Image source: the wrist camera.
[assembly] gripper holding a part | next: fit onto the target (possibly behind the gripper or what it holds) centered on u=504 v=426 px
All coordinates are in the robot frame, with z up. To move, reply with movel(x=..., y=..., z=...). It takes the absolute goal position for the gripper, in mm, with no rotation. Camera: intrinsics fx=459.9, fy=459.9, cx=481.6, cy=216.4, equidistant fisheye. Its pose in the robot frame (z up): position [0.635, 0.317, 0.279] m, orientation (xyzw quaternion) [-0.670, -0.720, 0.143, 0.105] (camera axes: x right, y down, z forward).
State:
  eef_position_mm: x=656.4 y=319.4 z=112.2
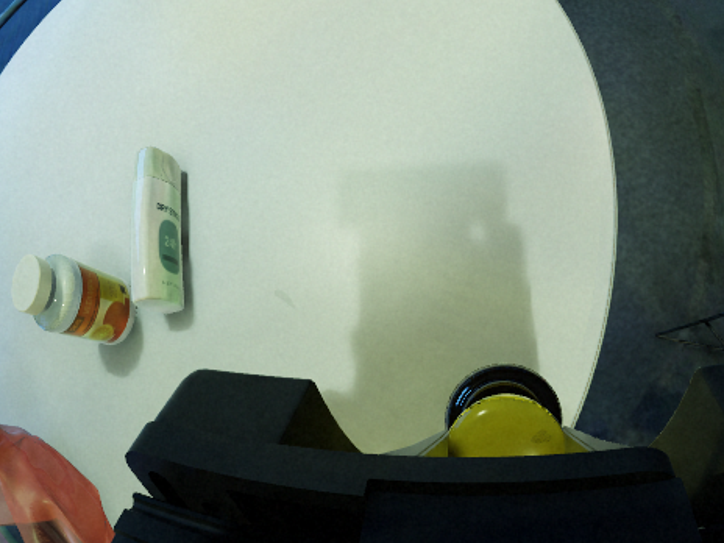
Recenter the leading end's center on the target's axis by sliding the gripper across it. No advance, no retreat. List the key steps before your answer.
Now at x=656.4 y=319.4 z=112.2
Move by x=-7.1 y=-1.2 z=0.0
x: 656.4 - 7.1 = 649.3
y: 319.4 - 1.2 = 318.2
z: 112.2 + 0.0 = 112.2
=> movel(x=649.3, y=318.2, z=112.2)

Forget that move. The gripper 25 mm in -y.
movel(x=656.4, y=294.4, z=112.2)
